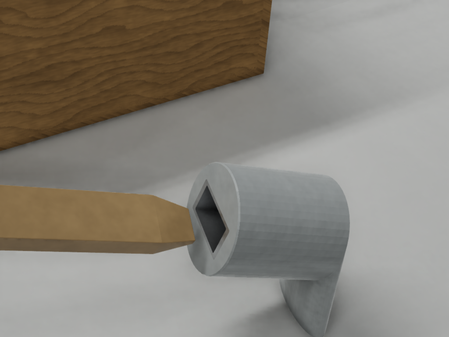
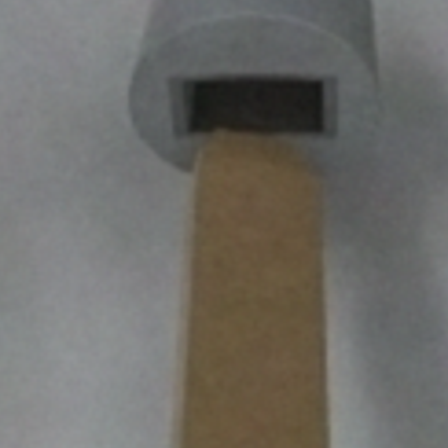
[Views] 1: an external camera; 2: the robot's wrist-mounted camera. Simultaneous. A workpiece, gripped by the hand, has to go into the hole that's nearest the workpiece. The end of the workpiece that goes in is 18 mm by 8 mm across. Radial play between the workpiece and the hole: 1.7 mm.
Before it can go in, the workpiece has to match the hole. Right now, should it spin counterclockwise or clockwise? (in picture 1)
counterclockwise

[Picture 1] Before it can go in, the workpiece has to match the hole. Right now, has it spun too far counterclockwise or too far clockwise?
clockwise

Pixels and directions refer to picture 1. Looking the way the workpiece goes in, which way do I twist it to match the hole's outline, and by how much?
Counterclockwise, 16°

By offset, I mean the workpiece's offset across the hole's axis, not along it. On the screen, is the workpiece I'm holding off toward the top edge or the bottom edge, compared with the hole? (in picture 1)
bottom

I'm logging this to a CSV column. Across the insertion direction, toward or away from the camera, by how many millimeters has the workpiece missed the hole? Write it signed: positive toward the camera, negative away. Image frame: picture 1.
-3

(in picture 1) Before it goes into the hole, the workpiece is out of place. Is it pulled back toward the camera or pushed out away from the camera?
Pushed out
